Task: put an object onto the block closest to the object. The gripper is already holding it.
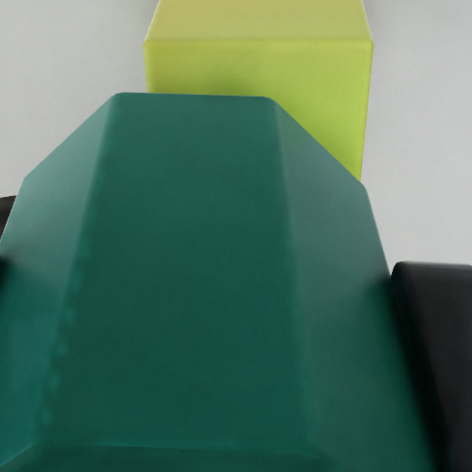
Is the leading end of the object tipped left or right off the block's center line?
left

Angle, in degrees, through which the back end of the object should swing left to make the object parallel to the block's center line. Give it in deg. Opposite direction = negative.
4
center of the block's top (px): [255, 139]
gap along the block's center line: 22 mm
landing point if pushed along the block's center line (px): [210, 136]
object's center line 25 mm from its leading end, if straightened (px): [166, 423]
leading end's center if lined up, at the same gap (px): [250, 241]
